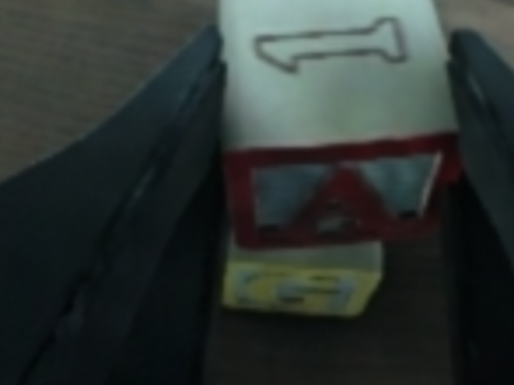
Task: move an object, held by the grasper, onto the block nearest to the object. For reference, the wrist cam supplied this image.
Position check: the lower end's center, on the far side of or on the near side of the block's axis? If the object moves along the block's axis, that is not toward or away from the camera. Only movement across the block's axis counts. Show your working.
Lower end at [326, 162], block at [304, 195]
Gap along the axis ≈ 23.7 mm
Pushed straight on, it lands at [311, 220]
Its miss has a component of 22.9 px to the near side
Scale that way ≈ 4.6 px/mm
Offset = 22.9 / 4.6 = 5.0 mm
So: Near side
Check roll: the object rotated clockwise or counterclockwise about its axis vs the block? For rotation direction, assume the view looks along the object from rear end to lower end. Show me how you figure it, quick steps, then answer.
Across its lower end, its midline runs from [234, 166] to [415, 154]
Matched to the block, that would run from [234, 156] to [416, 164]
So it's rolled about 8° counterclockwise
So: Counterclockwise
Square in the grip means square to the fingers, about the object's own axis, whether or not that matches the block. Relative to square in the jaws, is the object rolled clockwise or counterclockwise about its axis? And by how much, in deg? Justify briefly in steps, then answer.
Across its lower end, its midline runs from [234, 166] to [415, 154]
Square in the fingers, that would run from [235, 156] to [416, 164]
So it's rolled about 8° counterclockwise
So: 8 degrees counterclockwise
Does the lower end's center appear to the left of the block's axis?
No
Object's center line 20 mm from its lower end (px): [332, 90]
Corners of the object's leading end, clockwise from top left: [232, 91], [398, 82], [434, 235], [238, 252]
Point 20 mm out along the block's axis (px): [314, 145]
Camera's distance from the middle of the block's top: 13.7 cm
